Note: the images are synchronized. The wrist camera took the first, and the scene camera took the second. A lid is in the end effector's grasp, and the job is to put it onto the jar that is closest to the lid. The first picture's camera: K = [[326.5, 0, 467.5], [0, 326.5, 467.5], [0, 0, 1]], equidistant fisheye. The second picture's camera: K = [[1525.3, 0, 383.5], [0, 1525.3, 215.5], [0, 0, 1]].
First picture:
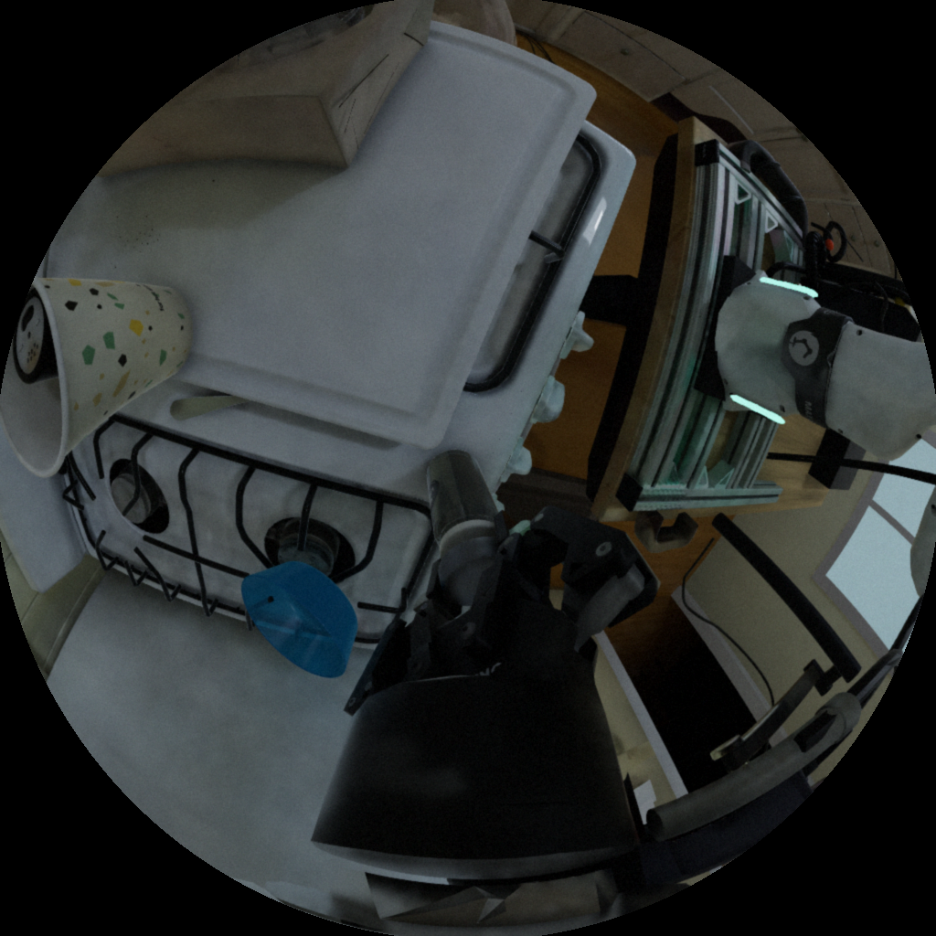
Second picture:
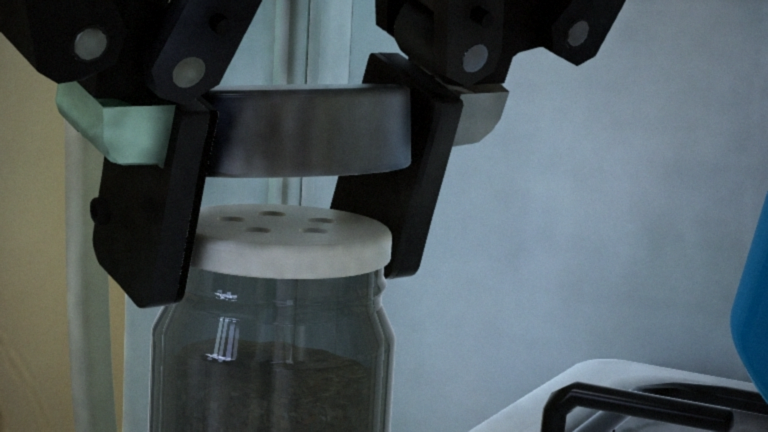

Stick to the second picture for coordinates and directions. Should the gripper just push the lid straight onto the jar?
Not yet. Swing the lid's back end 3.6° right and 4.9° closer to the camera, pivoting on its leading end. Shift the lid 0.5 mm left. Then slide it straight on.
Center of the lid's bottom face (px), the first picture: [476, 564]
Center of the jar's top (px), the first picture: [474, 552]
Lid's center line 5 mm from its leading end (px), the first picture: [479, 570]
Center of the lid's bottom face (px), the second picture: [284, 168]
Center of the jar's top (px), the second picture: [279, 222]
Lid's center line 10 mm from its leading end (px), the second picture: [283, 110]
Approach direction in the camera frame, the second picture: [-0.05, 0.98, 0.18]
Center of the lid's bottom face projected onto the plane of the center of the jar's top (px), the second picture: [282, 222]
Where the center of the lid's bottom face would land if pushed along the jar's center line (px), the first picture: [473, 552]
